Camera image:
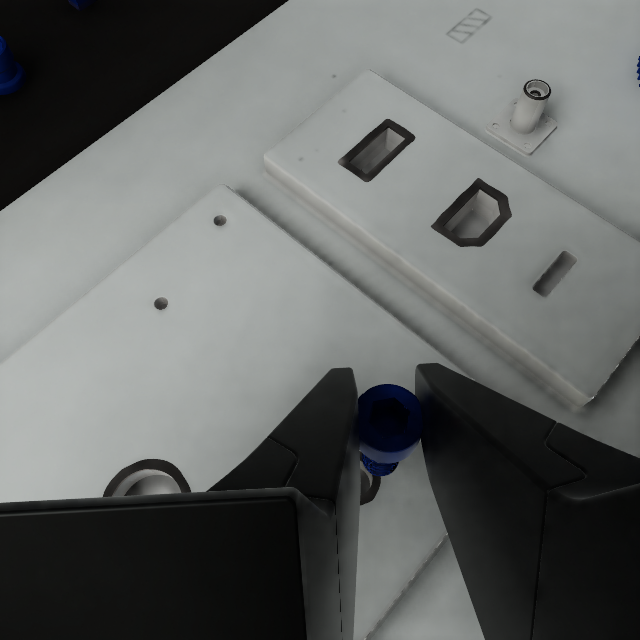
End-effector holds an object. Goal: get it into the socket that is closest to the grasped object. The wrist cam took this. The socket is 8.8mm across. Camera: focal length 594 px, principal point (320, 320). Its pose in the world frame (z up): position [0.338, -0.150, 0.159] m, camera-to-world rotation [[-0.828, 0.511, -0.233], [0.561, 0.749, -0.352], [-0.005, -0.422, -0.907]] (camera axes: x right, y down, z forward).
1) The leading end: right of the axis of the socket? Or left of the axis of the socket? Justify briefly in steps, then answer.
Leading end at (380, 457), socket at (354, 477)
Gap along the axis ≈ 13.5 mm
Pushed straight in, it lands at (375, 469)
Its miss has a component of 21.4 px right
Scale that way ≈ 4.19 px/mm
Offset = 21.4 / 4.19 = 5.1 mm
Answer: right

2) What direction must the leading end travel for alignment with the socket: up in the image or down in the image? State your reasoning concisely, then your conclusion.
Leading end at (380, 457), socket at (354, 477)
Gap along the axis ≈ 13.5 mm
Pushed straight in, it lands at (375, 469)
Its miss has a component of 8.0 px up in the image
Scale that way ≈ 4.25 px/mm
Offset = 8.0 / 4.25 = 1.9 mm
Answer: down

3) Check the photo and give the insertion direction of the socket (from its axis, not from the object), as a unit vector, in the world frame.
[0.00, 0.00, -1.00]

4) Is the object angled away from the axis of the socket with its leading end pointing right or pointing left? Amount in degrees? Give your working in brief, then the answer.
Leading end at (380, 457)
20 mm back along its center line: (386, 430)
If it were straight, that would be at (389, 435)
The difference has a component of 3.2 px left
At about 5.3 px/mm, that's 3.2 / 5.3 = 0.6 mm
Its top leans asin(0.6 / 20) = 2° that way, so its leading end points right
Answer: right, 2°

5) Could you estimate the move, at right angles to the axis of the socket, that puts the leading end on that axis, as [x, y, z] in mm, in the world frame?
[5.3, -1.3, 0.0]

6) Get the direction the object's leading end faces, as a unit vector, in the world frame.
[0.00, 0.05, -1.00]

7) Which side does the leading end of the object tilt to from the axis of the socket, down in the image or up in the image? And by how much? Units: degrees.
down, 2°

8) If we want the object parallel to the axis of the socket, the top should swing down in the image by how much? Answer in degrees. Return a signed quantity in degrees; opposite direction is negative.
+2
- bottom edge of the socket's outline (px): (354, 496)
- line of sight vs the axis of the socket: 11°
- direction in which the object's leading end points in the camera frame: [0.04, 0.46, 0.89]
